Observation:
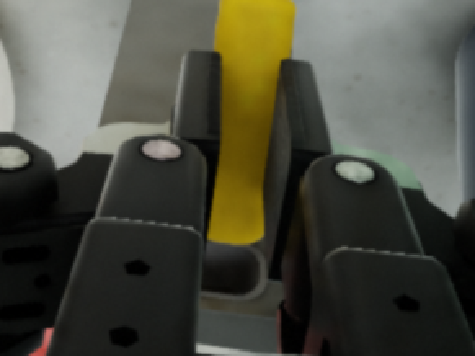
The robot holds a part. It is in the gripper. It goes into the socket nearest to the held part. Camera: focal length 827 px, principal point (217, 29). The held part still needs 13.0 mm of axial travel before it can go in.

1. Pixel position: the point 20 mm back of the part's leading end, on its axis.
(241, 131)
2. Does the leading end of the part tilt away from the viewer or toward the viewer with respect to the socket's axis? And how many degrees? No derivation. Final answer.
33° toward
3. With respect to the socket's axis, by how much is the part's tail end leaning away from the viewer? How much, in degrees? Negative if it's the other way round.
33
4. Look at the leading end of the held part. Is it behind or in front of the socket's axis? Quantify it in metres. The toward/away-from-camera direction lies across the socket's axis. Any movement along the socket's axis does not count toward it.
0.0038 m in front
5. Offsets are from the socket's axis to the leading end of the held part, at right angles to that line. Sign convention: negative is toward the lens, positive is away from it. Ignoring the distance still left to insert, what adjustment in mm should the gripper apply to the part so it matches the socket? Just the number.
3.8
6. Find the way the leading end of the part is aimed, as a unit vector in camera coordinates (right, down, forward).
[-0.13, 0.99, 0.07]
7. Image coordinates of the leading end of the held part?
(226, 240)
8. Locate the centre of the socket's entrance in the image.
(220, 267)
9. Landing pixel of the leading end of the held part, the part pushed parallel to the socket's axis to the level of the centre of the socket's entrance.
(217, 284)
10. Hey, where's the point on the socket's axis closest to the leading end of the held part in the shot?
(228, 224)
